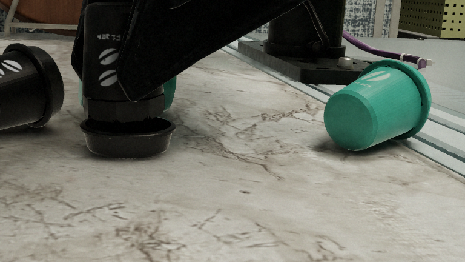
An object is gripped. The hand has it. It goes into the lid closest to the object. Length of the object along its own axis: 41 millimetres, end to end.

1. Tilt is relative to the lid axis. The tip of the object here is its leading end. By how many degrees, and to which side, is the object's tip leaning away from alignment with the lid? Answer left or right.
3 degrees, right
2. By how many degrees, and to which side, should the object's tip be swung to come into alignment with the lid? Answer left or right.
3 degrees, left
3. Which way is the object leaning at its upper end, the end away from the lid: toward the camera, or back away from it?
Toward the camera
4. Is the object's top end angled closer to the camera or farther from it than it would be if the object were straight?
It's angled closer to the camera.
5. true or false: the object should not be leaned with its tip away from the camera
true
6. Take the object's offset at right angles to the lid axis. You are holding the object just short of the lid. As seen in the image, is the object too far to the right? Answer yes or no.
No
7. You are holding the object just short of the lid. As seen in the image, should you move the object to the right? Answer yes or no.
Yes
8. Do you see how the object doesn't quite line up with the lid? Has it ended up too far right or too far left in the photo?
It's ended up too far left.
